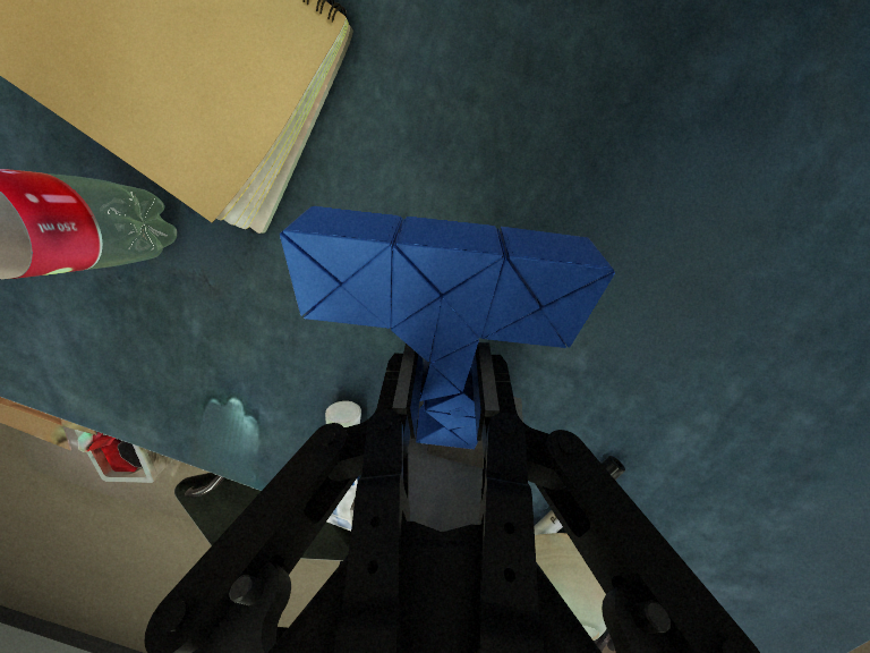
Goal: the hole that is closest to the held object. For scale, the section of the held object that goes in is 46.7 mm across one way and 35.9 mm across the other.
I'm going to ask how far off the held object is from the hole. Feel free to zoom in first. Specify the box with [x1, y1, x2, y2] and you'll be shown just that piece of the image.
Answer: [280, 160, 690, 570]
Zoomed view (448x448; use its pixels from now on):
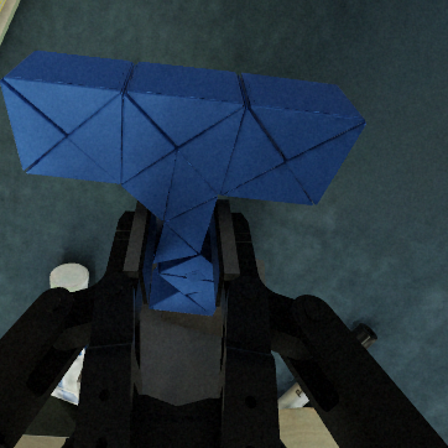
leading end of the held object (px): [183, 274]
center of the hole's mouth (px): [202, 290]
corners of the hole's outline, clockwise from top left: [176, 250], [236, 264], [235, 340], [160, 321]
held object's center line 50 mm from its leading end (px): [197, 214]
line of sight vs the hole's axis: 37 degrees
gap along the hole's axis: 12 mm
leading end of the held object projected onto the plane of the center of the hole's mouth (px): [180, 287]
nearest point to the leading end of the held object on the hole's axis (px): [206, 277]

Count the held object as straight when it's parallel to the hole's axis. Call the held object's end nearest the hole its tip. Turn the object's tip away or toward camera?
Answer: toward

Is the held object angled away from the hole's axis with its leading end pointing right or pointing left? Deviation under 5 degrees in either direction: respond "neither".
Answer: neither

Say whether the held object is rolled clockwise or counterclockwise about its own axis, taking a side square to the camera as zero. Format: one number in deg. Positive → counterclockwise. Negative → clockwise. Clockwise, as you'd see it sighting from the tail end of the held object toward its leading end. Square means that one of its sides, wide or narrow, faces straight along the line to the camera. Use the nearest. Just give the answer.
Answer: +10

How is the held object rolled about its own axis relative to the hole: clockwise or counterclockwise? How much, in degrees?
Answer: counterclockwise, 8 degrees

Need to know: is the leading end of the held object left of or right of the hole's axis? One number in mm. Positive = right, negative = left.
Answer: -13
